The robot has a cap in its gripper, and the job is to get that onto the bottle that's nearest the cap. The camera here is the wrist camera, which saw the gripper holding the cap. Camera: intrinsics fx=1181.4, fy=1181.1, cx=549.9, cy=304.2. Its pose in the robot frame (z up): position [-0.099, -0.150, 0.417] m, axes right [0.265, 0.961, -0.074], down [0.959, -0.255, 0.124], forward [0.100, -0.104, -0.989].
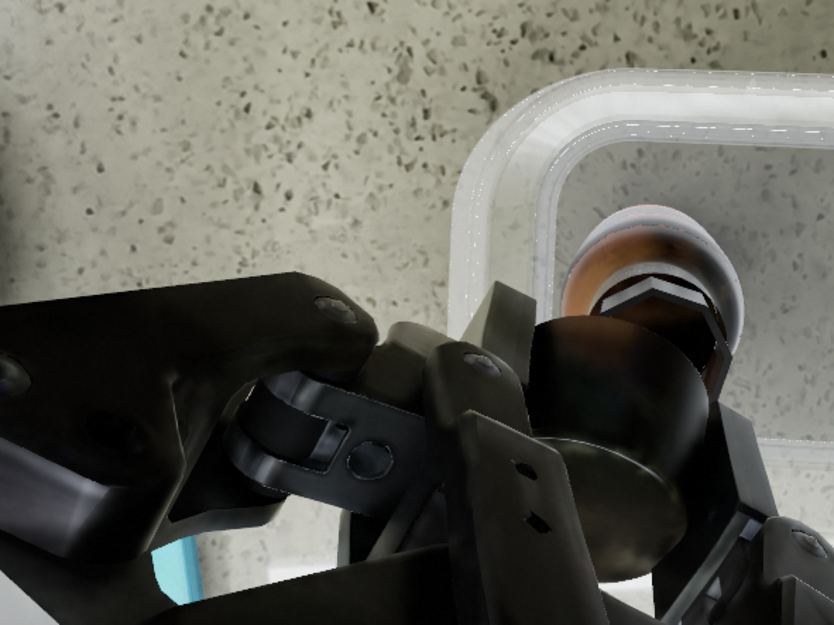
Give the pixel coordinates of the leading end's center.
(602, 394)
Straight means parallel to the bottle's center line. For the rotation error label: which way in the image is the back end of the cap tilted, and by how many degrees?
Left, 10°
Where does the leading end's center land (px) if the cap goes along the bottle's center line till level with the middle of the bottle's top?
(608, 355)
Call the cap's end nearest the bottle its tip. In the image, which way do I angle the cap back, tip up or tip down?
Tip down
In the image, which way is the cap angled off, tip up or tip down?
Tip up
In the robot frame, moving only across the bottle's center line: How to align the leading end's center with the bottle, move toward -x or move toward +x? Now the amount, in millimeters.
+x, 3.7 mm
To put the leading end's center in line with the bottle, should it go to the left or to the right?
right
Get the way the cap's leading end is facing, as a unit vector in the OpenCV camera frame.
[0.23, -0.64, 0.73]
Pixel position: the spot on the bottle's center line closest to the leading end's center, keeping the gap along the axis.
(660, 403)
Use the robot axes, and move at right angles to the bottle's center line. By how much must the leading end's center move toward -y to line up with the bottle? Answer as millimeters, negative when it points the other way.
-8.4
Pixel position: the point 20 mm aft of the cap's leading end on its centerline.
(575, 489)
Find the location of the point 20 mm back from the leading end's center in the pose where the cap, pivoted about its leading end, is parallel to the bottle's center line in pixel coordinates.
(598, 422)
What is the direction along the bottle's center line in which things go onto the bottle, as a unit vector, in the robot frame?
[0.00, 0.00, -1.00]
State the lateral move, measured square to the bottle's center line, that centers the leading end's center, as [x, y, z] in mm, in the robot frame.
[3.7, 8.4, 0.0]
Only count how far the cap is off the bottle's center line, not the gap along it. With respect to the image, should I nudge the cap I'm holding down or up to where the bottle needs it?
down
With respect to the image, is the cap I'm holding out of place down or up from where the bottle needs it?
up
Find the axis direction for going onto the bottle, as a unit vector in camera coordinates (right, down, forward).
[0.07, -0.12, 0.99]
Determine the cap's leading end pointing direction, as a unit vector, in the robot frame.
[-0.48, 0.31, -0.82]
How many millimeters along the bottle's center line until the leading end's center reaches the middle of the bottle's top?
Hard to tell when looking along the axis: about 34 to 57 mm. A look from the side would settle it.
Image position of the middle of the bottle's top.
(656, 362)
